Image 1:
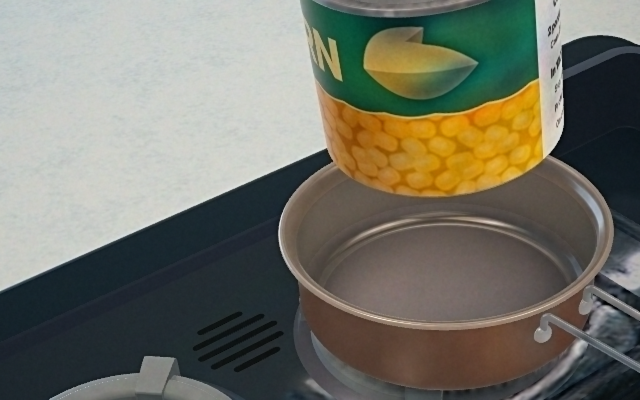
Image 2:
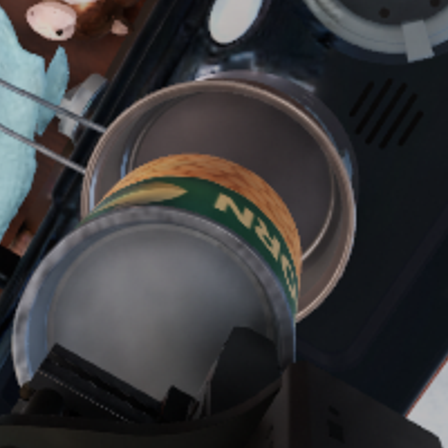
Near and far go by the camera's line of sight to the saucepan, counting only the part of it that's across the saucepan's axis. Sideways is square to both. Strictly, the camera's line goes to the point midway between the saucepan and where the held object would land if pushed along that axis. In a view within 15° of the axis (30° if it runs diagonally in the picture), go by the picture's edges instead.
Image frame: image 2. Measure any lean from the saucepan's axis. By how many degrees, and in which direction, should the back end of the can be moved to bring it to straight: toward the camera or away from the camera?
5°, away from the camera

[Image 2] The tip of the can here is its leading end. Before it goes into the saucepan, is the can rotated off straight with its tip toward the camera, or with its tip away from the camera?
It's rotated with its tip away from the camera.

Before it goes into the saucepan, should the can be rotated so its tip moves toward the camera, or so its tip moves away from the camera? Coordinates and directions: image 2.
It should be rotated so its tip moves toward the camera.
